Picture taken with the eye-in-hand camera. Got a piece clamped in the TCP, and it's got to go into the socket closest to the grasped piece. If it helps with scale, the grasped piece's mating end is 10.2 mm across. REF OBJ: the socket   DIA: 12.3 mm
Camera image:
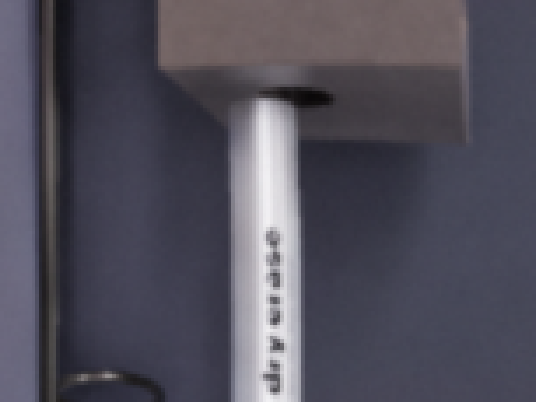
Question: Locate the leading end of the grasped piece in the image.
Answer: (261,105)

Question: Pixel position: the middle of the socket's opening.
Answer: (295,97)

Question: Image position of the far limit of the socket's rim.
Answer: (294,106)

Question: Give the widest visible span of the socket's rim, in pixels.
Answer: 79 px

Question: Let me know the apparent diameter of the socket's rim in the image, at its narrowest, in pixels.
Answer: 19 px

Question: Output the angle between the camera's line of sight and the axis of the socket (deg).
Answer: 75 degrees

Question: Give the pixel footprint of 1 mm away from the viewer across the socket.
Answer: 1.6

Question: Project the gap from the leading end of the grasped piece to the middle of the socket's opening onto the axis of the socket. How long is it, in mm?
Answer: 2.2 mm

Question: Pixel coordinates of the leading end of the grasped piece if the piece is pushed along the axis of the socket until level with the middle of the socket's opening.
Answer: (261,92)

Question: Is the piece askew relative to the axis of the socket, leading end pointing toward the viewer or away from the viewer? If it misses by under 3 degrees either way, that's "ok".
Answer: away

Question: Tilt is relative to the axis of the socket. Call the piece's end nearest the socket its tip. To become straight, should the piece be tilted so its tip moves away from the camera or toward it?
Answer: It should be tilted so its tip moves toward the camera.

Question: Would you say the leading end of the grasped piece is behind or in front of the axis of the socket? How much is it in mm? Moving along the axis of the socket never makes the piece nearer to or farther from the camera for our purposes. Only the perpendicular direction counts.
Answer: Unclear from this view: somewhere between 8.0 mm in front and 2.0 mm behind. I'd look again from closer, or from another side.

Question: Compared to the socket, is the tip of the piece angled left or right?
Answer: Left.

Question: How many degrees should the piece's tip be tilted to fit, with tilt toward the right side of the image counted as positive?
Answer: 2°
